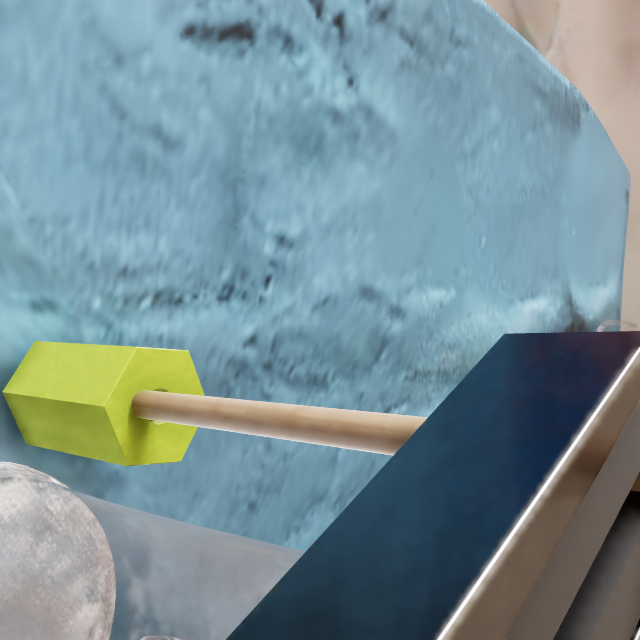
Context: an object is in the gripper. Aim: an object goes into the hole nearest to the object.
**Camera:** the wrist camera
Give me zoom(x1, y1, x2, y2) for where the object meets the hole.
zoom(70, 320, 220, 470)
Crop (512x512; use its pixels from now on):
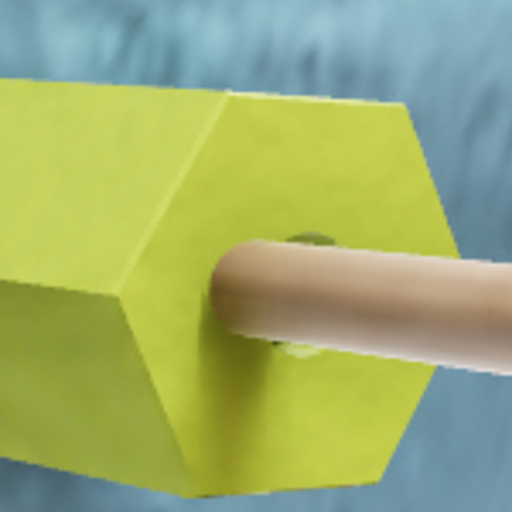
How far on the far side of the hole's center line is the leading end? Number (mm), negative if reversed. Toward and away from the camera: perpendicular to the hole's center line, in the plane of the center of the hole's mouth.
-6.1
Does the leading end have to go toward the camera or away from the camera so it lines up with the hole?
away
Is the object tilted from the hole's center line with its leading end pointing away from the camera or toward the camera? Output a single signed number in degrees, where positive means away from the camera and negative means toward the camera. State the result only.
9
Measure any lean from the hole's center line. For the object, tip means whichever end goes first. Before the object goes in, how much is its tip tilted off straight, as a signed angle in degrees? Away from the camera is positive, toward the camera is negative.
+9°
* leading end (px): [247, 287]
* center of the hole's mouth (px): [306, 294]
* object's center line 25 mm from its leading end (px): [437, 310]
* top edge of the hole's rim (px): [316, 231]
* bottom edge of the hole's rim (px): [296, 357]
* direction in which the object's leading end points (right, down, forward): [-0.67, 0.02, 0.74]
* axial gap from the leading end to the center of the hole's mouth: 0.7 mm
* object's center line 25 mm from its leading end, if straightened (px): [482, 318]
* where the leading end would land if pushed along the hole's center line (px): [241, 286]
